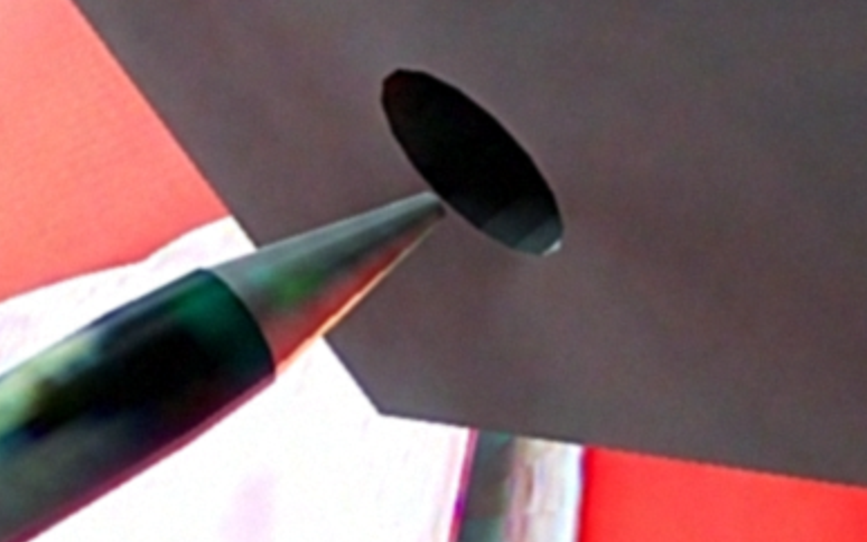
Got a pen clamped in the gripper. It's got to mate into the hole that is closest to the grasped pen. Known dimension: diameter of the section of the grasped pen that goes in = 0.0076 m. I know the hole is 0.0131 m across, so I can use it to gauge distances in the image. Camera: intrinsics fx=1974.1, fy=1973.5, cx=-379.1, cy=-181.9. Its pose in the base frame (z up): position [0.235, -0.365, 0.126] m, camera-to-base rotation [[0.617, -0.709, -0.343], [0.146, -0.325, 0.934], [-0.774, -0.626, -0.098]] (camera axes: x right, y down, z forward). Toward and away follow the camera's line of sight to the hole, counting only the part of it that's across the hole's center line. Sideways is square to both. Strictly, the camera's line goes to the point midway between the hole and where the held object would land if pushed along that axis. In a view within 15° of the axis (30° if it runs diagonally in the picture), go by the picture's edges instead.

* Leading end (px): (435, 204)
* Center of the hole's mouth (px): (468, 161)
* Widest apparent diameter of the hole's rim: 240 px
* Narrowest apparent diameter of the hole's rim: 93 px
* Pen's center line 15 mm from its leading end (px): (218, 334)
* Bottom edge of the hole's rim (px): (554, 252)
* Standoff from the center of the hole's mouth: 4 mm
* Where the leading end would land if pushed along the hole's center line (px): (487, 162)
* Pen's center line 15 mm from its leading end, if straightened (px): (237, 365)
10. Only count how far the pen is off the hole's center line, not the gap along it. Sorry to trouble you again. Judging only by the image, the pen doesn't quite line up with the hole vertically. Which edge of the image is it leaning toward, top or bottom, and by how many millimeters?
Bottom, 1 mm
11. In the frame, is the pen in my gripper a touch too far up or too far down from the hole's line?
down
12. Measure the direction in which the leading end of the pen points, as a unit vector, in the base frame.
[0.79, 0.45, -0.42]
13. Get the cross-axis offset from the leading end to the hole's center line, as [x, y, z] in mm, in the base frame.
[-1.0, 1.6, -0.1]
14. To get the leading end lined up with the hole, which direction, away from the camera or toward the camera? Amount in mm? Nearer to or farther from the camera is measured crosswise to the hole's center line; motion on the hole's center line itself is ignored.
2 mm away
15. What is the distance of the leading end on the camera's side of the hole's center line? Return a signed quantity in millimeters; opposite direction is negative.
+2
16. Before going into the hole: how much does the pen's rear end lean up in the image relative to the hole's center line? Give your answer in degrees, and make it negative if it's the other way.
+7
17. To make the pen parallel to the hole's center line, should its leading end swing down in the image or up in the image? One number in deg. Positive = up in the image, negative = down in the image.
+7
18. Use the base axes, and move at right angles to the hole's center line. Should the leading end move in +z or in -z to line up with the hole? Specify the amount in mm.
0 mm
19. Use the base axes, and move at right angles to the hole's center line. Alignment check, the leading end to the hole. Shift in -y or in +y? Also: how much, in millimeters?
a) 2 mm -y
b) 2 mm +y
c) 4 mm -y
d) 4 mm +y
b
